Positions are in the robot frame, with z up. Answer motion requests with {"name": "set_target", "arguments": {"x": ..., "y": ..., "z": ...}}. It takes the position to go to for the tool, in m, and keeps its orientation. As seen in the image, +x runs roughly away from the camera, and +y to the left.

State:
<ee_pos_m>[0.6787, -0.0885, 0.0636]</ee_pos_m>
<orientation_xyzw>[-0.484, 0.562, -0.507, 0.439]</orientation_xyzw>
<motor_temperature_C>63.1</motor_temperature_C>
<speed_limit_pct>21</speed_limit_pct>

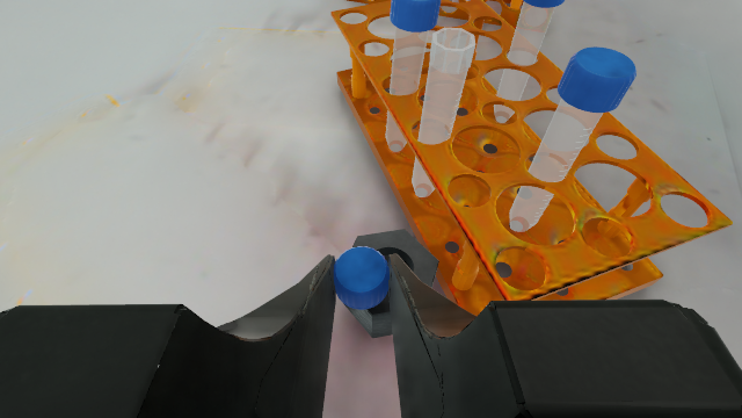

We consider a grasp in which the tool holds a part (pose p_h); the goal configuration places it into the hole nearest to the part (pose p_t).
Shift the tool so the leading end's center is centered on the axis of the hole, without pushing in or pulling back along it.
{"name": "set_target", "arguments": {"x": 0.6910, "y": -0.1022, "z": 0.0636}}
